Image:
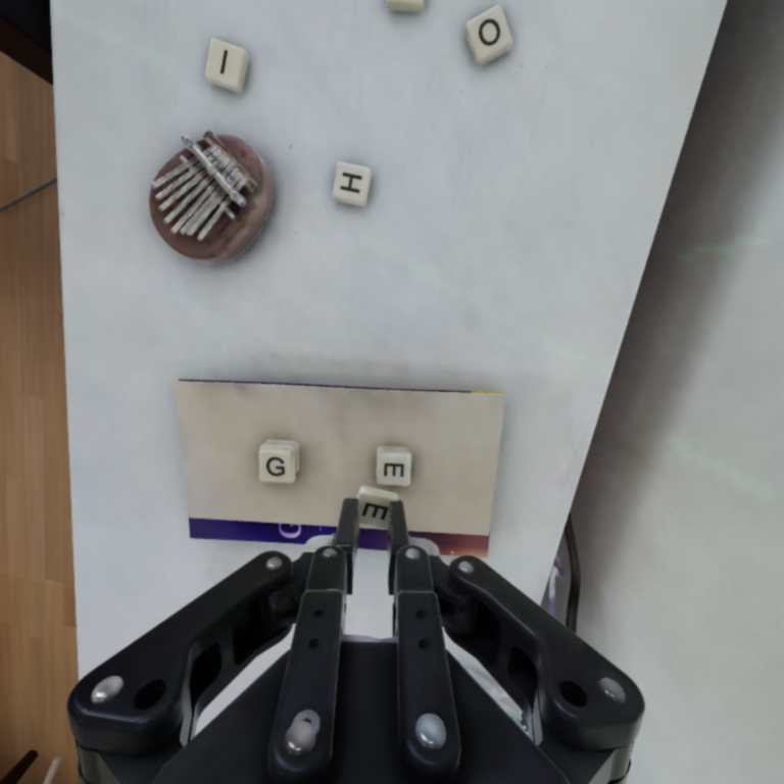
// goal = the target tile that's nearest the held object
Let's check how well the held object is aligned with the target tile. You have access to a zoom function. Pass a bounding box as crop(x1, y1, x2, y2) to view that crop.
crop(330, 440, 460, 570)
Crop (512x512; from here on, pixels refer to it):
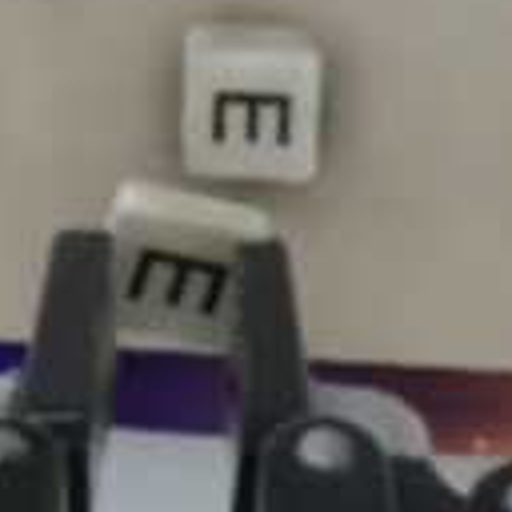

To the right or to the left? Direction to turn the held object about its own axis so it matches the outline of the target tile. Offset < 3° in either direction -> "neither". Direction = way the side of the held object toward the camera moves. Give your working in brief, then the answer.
Across its leading end, its midline runs from (102, 237) to (248, 270)
Matched to the target tile, that would run from (99, 253) to (251, 254)
So it's rolled about 15° to the right
=> Left

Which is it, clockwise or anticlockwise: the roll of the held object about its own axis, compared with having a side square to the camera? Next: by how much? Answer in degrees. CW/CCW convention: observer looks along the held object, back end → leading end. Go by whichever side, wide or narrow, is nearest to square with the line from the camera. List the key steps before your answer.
Across its leading end, its midline runs from (102, 237) to (248, 270)
Square to the camera, that would run from (99, 252) to (251, 256)
So it's rolled about 14° clockwise
=> Clockwise, 14°

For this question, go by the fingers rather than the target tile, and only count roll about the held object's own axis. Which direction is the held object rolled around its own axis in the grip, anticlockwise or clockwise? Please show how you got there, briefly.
Across its leading end, its midline runs from (102, 237) to (248, 270)
Square in the fingers, that would run from (99, 251) to (251, 256)
So it's rolled about 13° clockwise
=> Clockwise

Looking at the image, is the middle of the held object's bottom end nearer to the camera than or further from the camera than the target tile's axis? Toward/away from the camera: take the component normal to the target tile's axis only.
Further

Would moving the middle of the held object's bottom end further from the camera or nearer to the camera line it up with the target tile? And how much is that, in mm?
Nearer, 6.8 mm

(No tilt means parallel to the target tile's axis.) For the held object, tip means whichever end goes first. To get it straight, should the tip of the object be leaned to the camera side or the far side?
Lean it 9° to the far side.

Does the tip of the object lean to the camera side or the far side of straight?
It leans to the camera side, by 9°.
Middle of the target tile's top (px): (250, 119)
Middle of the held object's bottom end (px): (176, 254)
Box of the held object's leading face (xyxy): [83, 176, 270, 328]
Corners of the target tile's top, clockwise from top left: (185, 52), (320, 59), (314, 184), (182, 177)
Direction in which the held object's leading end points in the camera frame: [-0.02, -0.38, 0.93]
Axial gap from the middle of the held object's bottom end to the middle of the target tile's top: 27.4 mm
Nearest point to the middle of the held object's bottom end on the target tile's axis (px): (241, 214)
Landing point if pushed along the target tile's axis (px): (194, 154)
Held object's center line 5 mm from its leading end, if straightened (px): (171, 275)
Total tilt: 11°
